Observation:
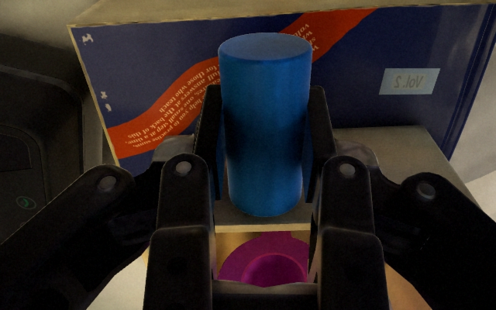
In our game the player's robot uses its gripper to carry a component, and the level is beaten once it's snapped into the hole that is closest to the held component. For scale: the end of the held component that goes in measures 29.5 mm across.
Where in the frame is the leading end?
x=265, y=192
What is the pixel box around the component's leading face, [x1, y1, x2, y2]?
[229, 170, 301, 218]
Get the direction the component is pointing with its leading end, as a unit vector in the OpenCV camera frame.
[0.03, 0.82, 0.57]
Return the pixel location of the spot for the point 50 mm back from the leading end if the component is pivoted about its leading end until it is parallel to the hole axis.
x=253, y=80
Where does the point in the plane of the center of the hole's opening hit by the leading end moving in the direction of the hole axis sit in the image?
x=273, y=276
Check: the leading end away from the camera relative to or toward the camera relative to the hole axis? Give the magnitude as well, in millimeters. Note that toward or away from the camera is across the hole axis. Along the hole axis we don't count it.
away, 2.3 mm
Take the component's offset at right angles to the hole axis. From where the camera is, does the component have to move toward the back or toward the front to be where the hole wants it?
front
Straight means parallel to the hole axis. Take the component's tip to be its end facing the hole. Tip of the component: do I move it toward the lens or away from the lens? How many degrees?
Away from the lens, 4°
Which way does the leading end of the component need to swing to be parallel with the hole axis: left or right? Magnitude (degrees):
right, 4°
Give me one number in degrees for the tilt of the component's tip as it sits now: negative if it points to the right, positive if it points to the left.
+4°
